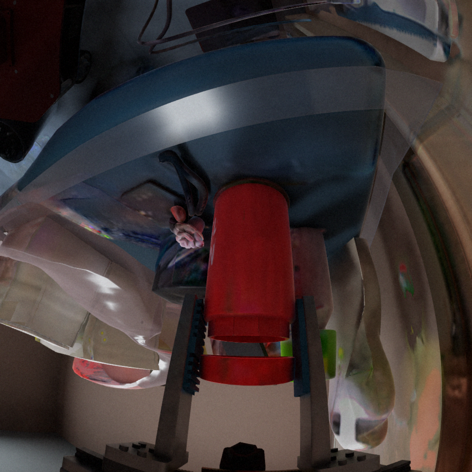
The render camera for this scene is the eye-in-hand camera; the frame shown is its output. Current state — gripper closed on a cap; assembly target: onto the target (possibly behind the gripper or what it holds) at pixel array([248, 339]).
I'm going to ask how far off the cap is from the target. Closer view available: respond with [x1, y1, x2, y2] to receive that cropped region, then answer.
[160, 270, 320, 430]
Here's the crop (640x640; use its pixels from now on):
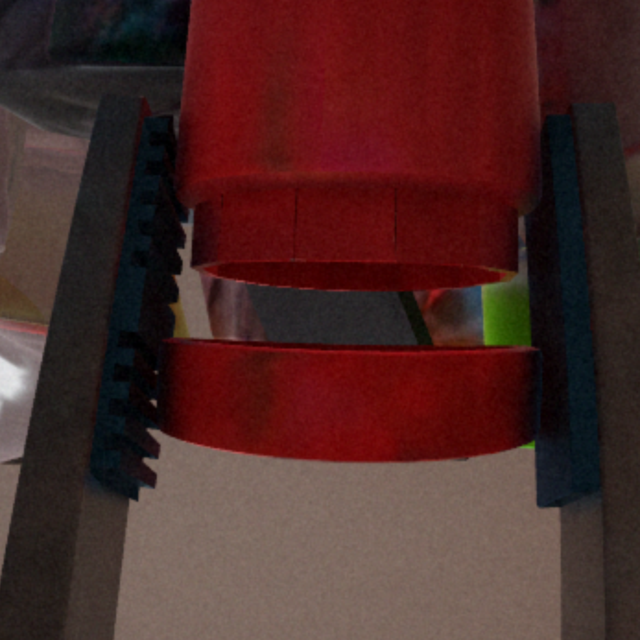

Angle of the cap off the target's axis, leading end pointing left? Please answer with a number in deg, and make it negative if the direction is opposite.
0

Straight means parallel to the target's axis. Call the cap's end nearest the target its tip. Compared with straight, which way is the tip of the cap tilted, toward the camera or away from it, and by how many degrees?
Toward the camera, 2°

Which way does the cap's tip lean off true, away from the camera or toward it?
Toward

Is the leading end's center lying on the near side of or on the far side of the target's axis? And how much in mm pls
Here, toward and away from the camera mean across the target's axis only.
Unclear from this view: somewhere between 5.0 mm to the near side and 6.0 mm to the far side. A closer look or another angle would help.

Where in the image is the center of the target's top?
[355, 278]

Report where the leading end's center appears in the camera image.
[350, 347]

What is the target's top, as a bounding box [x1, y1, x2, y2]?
[192, 259, 516, 291]

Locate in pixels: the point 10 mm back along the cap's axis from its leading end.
[347, 423]

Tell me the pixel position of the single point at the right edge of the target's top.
[517, 277]

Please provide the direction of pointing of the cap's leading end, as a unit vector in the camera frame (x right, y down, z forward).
[0.04, -0.88, 0.48]

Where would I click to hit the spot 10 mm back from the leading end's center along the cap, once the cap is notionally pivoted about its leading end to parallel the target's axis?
[347, 424]

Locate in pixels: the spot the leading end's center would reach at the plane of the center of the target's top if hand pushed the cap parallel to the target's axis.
[353, 278]

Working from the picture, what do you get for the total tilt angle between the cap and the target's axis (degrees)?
2°

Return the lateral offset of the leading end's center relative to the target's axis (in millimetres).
0.3 mm
